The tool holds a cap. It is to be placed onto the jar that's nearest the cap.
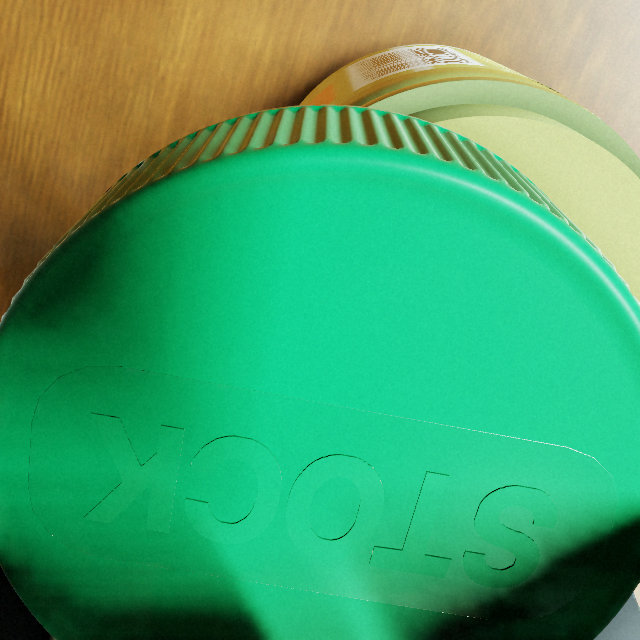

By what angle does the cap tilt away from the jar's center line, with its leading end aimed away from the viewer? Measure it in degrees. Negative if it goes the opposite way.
2
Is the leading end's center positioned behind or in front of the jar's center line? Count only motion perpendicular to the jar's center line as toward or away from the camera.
in front
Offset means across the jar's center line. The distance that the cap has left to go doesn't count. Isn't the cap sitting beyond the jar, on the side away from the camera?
No
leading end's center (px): (323, 399)
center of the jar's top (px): (470, 327)
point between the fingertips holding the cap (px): (321, 355)
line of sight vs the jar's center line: 28 degrees
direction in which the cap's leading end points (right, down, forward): [0.00, -0.39, 0.92]
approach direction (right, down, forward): [0.00, -0.42, 0.91]
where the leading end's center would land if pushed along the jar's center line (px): (322, 324)
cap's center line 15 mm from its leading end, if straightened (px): (325, 477)
